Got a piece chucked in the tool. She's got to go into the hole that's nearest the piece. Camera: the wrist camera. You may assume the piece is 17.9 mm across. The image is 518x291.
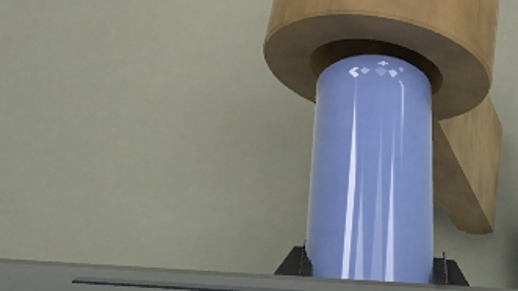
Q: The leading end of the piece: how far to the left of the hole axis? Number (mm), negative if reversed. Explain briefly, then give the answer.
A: Leading end at (373, 83), hole at (375, 72)
Gap along the axis ≈ 2.9 mm
Pushed straight in, it lands at (376, 67)
Its miss has a component of 0.4 px right
Scale that way ≈ 6.31 px/mm
Offset = 0.4 / 6.31 = 0.1 mm
So: -0.1
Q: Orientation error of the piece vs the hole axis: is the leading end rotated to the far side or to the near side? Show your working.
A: If it were straight, the piece would be seen about 64° from end-on
It's seen about 56° from end-on
Its tail end leans 64 - 56 = 8° to the near side, so its leading end points to the far side
So: far side
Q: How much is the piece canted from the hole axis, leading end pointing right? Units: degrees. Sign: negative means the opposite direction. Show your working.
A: Leading end at (373, 83)
20 mm back along its center line: (370, 199)
If it were straight, that would be at (354, 204)
The difference has a component of 14.6 px right
At about 6.86 px/mm, that's 14.6 / 6.86 = 2.1 mm
Its tail end leans asin(2.1 / 20) = 6° that way, so its leading end points left
So: -6
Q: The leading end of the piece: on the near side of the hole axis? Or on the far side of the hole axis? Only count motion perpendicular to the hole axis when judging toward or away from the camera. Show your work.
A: Leading end at (373, 83), hole at (375, 72)
Gap along the axis ≈ 2.9 mm
Pushed straight in, it lands at (376, 67)
Its miss has a component of 5.0 px to the near side
Scale that way ≈ 2.86 px/mm
Offset = 5.0 / 2.86 = 1.7 mm
So: near side
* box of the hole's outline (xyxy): [309, 38, 442, 103]
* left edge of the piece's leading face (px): (316, 78)
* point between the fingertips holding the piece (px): (368, 263)
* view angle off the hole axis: 63°
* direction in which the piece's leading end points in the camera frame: [0.08, -0.73, 0.67]
